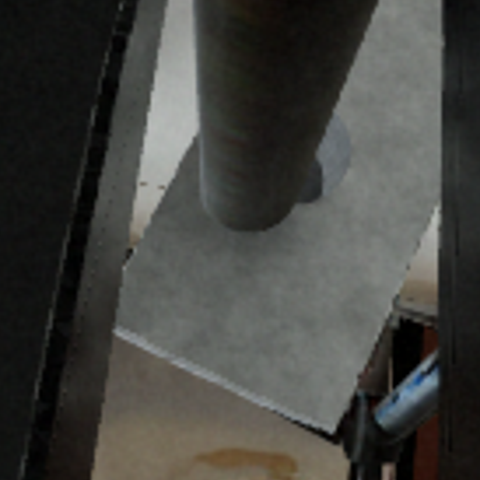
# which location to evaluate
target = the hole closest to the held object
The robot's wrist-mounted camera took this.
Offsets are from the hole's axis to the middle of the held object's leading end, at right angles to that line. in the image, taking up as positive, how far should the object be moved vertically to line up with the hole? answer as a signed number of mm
+8.1 mm
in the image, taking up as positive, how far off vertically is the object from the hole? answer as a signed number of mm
-8.1 mm
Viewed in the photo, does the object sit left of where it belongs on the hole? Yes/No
Yes
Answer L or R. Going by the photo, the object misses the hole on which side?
L
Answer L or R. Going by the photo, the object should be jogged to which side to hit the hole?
R
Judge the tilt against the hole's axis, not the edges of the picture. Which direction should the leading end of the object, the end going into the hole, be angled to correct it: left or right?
left
